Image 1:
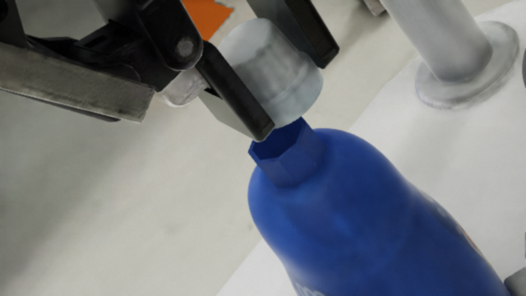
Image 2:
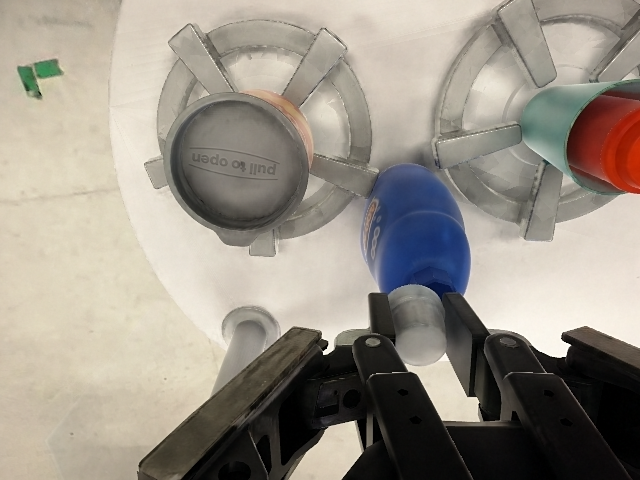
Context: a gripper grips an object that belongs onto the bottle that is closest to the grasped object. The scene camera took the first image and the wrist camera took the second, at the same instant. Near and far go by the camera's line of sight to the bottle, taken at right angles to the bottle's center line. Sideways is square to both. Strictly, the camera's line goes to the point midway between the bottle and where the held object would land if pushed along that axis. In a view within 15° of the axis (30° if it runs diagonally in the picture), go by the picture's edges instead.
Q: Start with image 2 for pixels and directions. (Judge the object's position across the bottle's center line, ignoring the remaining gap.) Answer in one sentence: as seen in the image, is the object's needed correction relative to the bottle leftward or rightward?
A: Its needed correction is rightward.
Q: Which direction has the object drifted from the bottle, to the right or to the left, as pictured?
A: It has drifted to the left.
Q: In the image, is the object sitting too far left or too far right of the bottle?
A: Left
